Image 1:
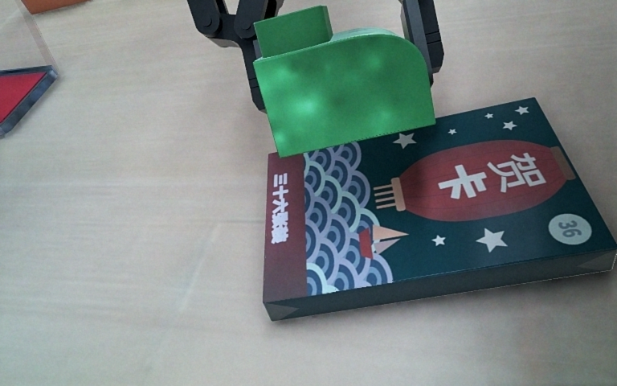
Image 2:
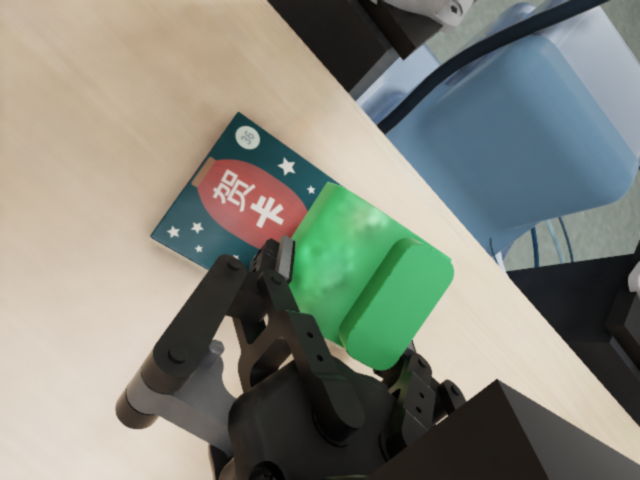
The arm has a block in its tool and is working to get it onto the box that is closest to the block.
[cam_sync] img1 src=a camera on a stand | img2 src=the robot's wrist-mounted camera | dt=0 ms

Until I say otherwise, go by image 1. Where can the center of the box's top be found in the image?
x=409, y=190

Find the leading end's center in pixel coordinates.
x=354, y=123

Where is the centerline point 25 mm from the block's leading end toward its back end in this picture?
x=342, y=68

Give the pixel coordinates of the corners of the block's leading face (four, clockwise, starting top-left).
x=294, y=123, x=414, y=96, x=436, y=124, x=278, y=158

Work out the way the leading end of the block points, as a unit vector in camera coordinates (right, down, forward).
[0.24, 0.91, 0.34]

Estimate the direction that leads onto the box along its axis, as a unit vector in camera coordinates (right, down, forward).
[0.25, 0.64, 0.72]

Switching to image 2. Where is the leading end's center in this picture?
x=342, y=260

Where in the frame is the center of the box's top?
x=300, y=234

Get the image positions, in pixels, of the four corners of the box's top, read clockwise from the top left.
x=237, y=109, x=411, y=232, x=362, y=357, x=148, y=236

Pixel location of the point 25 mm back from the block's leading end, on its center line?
x=355, y=273

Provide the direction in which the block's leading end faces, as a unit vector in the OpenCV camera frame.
[-0.19, -0.21, 0.96]

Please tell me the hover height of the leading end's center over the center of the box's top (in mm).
36.2

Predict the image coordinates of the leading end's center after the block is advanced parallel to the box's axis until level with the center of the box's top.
x=315, y=268

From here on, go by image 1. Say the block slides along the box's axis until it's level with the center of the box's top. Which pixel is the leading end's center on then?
x=367, y=177

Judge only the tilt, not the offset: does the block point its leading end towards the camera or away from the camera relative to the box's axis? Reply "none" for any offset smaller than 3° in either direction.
Towards

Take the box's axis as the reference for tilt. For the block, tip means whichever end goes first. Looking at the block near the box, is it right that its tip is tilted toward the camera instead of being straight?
Yes

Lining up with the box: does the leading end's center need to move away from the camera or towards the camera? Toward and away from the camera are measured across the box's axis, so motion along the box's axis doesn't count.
Towards

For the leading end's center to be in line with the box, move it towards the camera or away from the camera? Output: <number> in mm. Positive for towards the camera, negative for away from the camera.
14.2

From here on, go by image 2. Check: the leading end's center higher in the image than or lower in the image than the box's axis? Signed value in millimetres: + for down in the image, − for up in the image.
23.6

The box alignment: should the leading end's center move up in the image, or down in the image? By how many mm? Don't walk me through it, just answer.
23.6 mm up

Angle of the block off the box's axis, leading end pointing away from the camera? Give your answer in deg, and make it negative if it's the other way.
22.0
